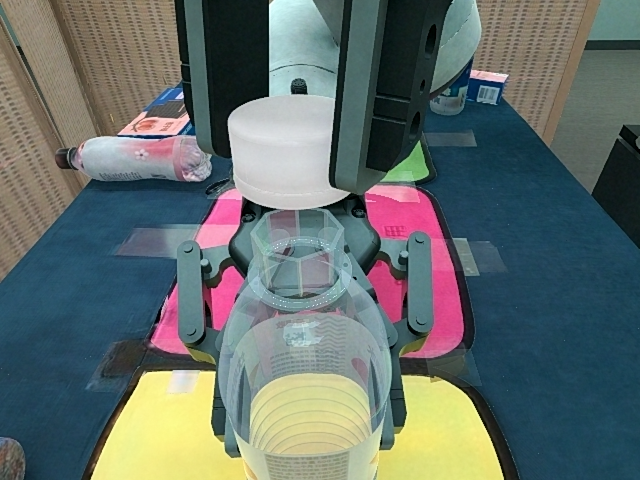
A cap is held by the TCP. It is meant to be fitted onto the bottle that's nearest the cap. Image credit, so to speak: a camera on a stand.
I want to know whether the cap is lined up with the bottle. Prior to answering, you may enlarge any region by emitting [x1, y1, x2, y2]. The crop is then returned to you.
[170, 70, 420, 320]
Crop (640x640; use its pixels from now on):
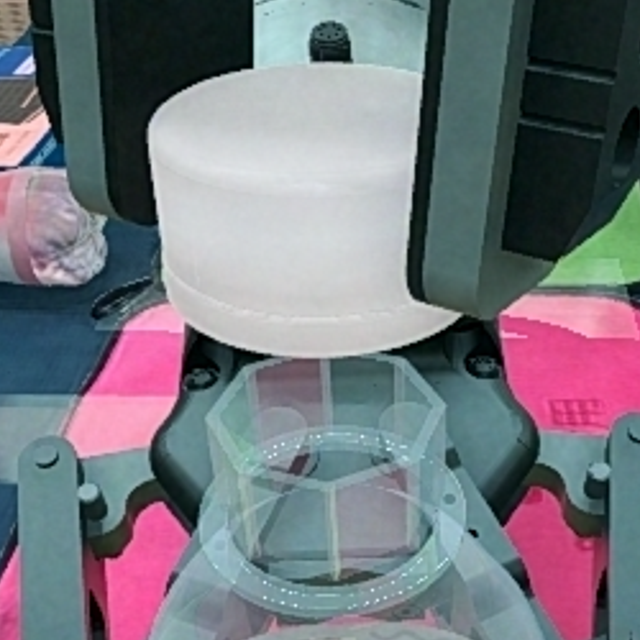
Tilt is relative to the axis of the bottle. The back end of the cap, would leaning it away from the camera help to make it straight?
No
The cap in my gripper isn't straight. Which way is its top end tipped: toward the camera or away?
Away from the camera.
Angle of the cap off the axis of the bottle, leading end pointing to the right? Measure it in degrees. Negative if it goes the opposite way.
-1
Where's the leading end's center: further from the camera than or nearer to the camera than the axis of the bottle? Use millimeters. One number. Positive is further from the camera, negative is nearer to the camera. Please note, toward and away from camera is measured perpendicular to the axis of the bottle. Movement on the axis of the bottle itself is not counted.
1.4
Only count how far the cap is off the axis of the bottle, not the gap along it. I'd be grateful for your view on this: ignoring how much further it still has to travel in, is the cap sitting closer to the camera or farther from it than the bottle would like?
farther
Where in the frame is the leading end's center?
(324, 275)
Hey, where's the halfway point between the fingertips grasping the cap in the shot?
(319, 173)
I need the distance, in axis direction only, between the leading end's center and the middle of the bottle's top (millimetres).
16.3
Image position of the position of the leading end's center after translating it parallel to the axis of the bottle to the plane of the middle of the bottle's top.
(332, 402)
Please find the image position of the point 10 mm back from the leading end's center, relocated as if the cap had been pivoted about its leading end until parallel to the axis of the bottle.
(318, 184)
